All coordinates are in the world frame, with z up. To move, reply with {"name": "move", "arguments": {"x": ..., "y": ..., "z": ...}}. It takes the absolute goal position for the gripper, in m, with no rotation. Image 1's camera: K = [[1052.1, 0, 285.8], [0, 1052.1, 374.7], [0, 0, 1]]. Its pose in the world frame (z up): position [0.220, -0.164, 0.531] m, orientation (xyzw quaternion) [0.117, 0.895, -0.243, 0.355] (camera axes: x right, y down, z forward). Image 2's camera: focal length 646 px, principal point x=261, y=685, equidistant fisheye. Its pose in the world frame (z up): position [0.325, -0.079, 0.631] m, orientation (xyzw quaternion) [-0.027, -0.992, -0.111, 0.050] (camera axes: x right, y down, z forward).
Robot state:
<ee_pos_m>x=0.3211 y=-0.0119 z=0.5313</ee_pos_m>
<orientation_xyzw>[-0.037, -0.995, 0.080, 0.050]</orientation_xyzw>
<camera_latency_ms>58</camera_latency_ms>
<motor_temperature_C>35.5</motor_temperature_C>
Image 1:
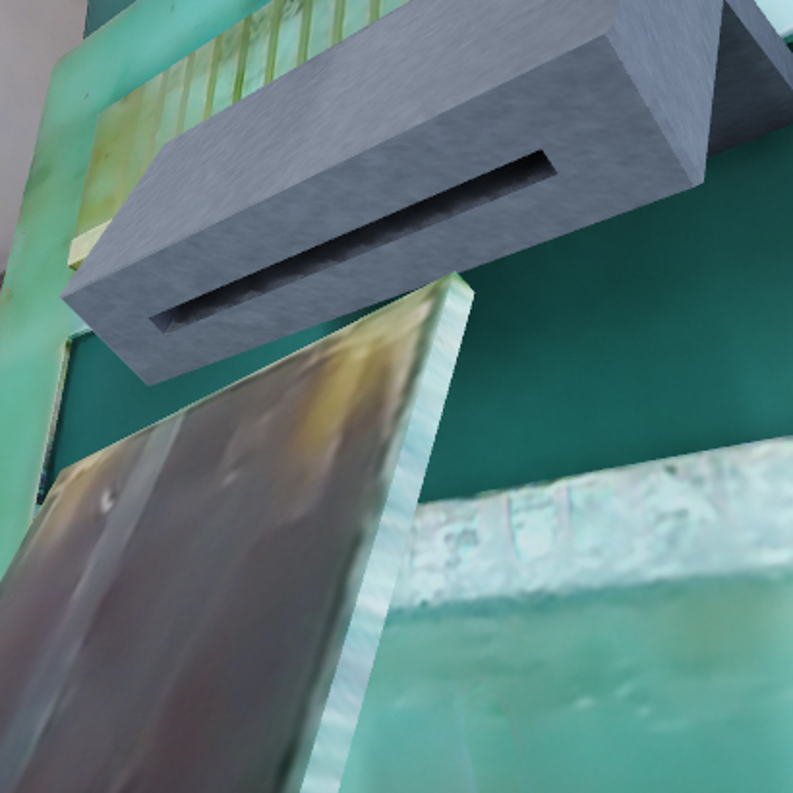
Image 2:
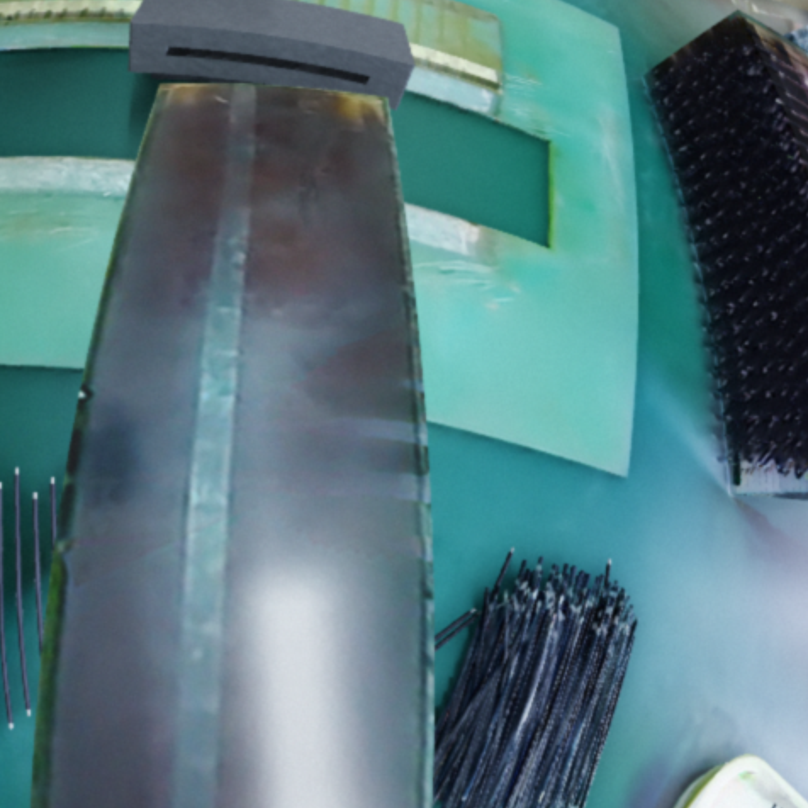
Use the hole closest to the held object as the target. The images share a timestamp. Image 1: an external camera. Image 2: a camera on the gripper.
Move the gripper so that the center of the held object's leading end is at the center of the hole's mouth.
{"name": "move", "arguments": {"x": 0.3197, "y": -0.0404, "z": 0.5145}}

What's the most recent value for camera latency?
58 ms

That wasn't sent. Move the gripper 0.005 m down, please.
{"name": "move", "arguments": {"x": 0.3211, "y": -0.0119, "z": 0.5263}}
